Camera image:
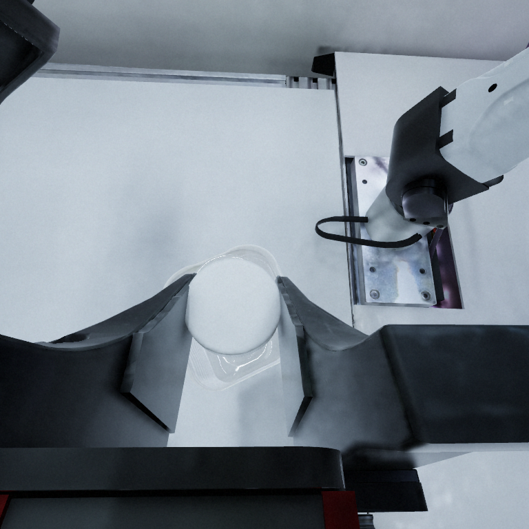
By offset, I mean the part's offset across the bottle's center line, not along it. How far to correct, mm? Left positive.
3.4 mm

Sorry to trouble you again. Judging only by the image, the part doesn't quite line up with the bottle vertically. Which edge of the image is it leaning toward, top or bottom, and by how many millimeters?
Bottom, 10.6 mm

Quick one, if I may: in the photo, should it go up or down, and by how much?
Up, 10.6 mm
